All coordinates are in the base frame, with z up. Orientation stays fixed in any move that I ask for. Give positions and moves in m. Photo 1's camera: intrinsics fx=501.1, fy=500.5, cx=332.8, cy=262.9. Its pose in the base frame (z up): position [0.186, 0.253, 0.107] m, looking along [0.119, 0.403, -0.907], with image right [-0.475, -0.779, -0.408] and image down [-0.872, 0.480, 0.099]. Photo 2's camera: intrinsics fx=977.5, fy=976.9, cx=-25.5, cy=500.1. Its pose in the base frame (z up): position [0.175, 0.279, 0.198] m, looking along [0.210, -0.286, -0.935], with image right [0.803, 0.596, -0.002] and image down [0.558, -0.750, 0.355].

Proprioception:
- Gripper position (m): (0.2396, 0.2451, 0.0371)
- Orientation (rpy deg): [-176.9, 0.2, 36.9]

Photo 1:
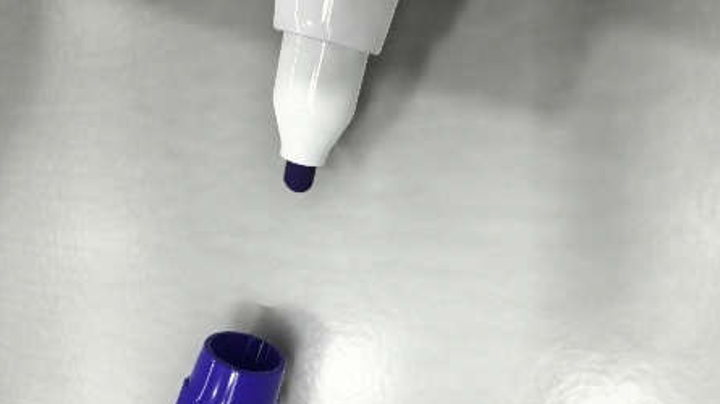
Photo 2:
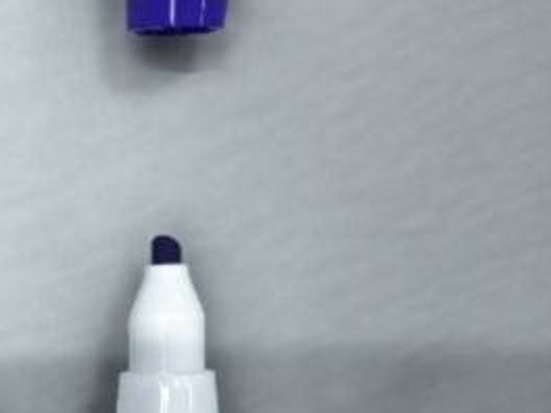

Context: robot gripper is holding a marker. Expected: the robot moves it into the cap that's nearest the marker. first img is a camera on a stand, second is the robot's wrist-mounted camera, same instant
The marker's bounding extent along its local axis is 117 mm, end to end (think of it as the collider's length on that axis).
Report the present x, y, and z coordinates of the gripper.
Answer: (0.2396, 0.2451, 0.0371)
